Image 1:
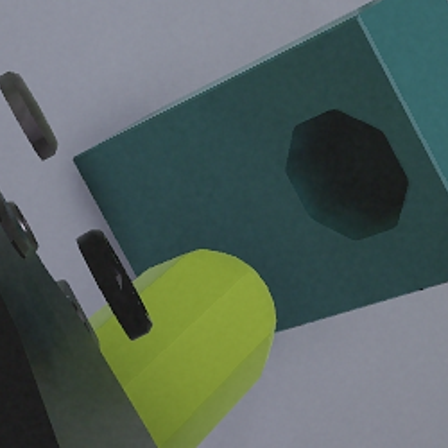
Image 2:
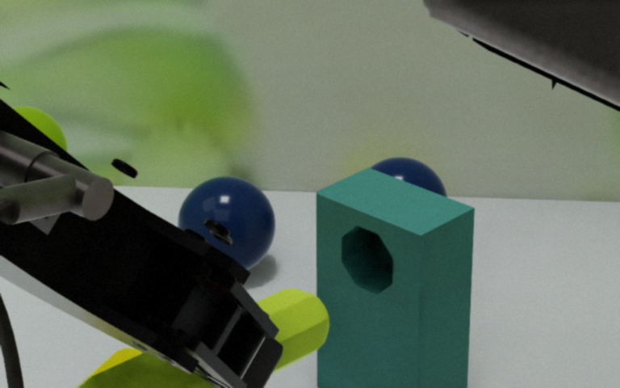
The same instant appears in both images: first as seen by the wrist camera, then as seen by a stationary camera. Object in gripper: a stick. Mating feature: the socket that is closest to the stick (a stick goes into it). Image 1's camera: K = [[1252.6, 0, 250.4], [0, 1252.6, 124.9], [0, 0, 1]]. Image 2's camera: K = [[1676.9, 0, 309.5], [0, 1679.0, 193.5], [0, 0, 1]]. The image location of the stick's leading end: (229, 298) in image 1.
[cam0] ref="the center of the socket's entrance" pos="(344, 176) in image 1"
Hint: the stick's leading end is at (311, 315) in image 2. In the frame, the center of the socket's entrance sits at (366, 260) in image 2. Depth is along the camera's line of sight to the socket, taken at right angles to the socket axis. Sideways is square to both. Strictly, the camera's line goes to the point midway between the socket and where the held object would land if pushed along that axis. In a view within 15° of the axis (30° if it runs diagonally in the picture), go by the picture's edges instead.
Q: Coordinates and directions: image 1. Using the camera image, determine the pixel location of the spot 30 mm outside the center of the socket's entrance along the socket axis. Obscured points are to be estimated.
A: (229, 266)
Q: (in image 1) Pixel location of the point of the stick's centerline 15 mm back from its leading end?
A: (168, 356)
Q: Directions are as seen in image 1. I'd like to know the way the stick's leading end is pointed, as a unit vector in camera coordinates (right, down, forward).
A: [0.49, -0.36, 0.79]
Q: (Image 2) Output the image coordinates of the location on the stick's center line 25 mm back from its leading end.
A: (249, 345)
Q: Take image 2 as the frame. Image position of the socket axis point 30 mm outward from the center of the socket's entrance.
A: (294, 297)
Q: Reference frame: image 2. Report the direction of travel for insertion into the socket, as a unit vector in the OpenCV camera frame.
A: [0.69, -0.32, 0.65]
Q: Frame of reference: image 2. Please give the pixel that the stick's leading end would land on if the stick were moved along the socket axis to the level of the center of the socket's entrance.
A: (378, 280)
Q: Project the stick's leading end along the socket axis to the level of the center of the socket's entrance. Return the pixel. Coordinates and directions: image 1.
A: (335, 211)
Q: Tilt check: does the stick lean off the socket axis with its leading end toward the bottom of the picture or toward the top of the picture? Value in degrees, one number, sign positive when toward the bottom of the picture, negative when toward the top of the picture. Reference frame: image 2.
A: 1.9
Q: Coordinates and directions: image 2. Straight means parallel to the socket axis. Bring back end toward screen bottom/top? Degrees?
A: Toward screen bottom, 1.9°
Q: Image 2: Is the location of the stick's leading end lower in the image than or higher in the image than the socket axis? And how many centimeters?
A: Lower, 0.7 cm
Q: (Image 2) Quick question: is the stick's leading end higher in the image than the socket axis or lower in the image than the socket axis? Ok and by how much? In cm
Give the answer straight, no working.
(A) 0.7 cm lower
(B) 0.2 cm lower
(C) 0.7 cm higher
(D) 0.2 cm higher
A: A
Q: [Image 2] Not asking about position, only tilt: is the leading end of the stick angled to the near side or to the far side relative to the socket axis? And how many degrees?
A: Far side, 4.1 deg
